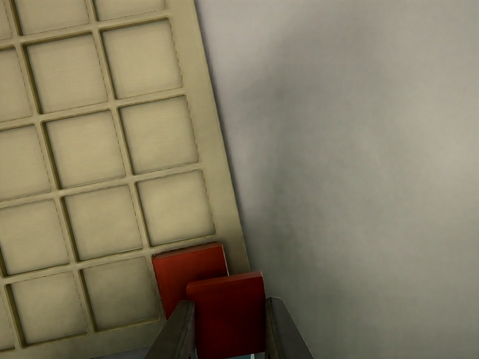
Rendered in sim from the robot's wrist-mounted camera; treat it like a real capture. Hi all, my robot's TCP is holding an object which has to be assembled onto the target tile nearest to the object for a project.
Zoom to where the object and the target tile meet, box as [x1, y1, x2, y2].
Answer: [70, 79, 350, 359]
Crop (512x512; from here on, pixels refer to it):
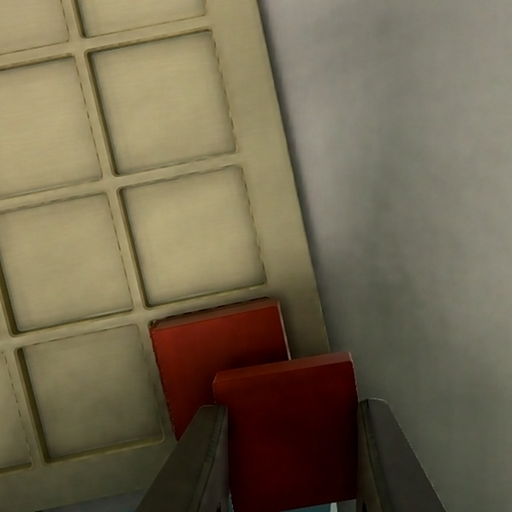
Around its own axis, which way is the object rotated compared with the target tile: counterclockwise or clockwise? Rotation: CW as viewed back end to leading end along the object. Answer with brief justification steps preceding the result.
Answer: Across its leading end, its midline runs from (227, 436) to (359, 414)
Matched to the target tile, that would run from (227, 439) to (359, 411)
So it's rolled about 3° clockwise
So: Clockwise
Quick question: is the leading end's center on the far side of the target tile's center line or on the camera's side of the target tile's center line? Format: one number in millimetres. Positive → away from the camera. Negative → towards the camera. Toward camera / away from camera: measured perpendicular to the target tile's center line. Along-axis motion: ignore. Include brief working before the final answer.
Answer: Leading end at (293, 425), target tile at (228, 379)
Gap along the axis ≈ 6.5 mm
Pushed straight on, it lands at (293, 408)
Its miss has a component of 22.1 px away from the camera
Scale that way ≈ 4.91 px/mm
Offset = 22.1 / 4.91 = 4.5 mm
So: 4.5
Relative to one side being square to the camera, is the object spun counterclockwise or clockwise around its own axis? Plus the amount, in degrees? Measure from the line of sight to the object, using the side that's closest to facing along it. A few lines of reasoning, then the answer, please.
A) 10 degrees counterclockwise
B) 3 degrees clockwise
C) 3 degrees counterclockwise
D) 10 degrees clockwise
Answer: Across its leading end, its midline runs from (227, 436) to (359, 414)
Square to the camera, that would run from (226, 425) to (360, 425)
So it's rolled about 10° counterclockwise
So: A
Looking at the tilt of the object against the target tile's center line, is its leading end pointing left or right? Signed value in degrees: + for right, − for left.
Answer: 1
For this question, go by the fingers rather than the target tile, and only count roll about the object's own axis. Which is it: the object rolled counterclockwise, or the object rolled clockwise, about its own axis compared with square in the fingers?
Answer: Counterclockwise
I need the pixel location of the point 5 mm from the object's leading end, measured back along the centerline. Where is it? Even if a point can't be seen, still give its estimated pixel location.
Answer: (293, 439)
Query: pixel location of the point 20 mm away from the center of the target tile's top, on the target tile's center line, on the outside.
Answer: (212, 432)
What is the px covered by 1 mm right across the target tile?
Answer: 5.1
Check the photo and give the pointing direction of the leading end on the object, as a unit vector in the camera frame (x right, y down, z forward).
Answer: [-0.02, -0.04, 1.00]
